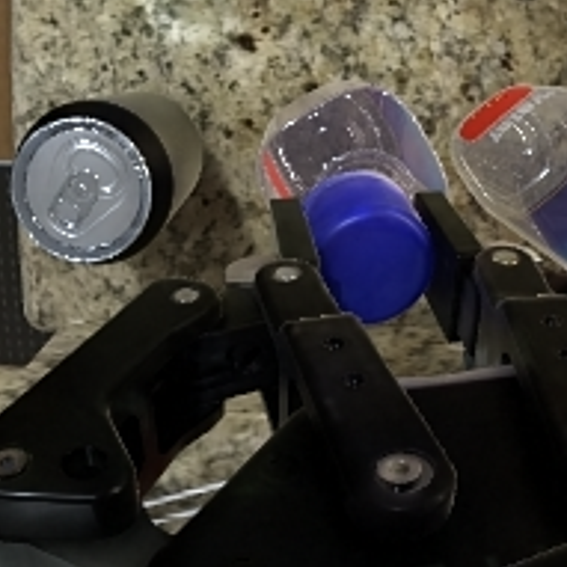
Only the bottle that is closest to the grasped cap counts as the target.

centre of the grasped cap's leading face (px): (353, 228)
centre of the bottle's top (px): (372, 215)
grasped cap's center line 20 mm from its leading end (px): (369, 265)
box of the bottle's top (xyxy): [327, 171, 417, 259]
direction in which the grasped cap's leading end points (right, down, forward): [-0.01, -0.26, 0.97]
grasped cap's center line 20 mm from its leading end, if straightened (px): (362, 249)
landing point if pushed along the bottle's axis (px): (346, 211)
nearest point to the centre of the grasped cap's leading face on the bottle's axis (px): (383, 233)
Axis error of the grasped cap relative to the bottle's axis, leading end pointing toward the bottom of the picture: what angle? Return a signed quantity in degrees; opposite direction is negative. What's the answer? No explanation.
-11
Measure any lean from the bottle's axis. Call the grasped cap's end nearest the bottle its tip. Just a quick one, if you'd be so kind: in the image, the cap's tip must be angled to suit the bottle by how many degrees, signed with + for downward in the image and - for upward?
+11°
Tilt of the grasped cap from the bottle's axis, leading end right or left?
left
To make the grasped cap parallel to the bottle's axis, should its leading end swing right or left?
right
